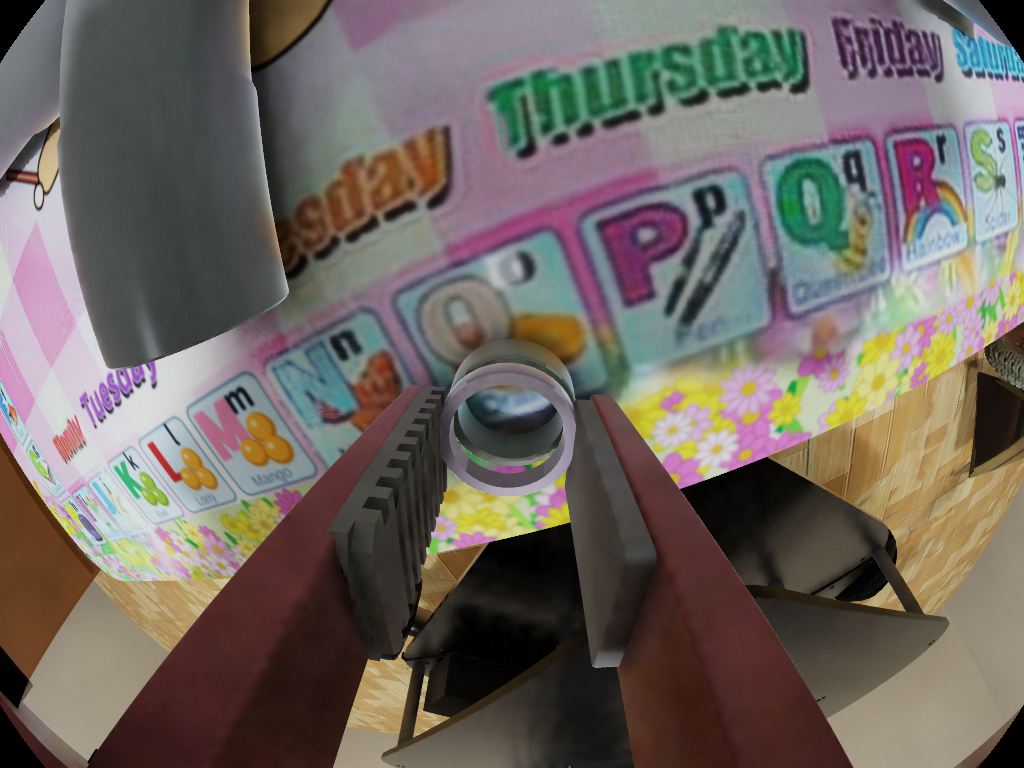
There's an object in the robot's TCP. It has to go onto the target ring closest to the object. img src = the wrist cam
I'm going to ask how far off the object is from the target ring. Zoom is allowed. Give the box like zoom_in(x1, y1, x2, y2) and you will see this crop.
zoom_in(400, 310, 640, 550)
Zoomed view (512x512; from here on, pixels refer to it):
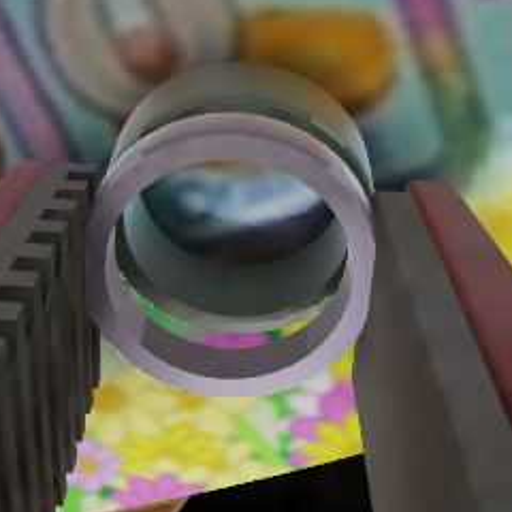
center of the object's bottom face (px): [230, 249]
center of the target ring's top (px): [237, 226]
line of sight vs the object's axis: 26°
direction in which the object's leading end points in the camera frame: [0.03, -0.35, 0.94]
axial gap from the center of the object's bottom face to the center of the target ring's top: 4.1 mm
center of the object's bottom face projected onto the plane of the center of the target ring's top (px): [233, 223]

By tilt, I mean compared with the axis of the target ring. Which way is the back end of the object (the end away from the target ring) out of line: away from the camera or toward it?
Toward it

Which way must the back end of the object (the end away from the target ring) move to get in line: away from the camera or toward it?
Away from the camera
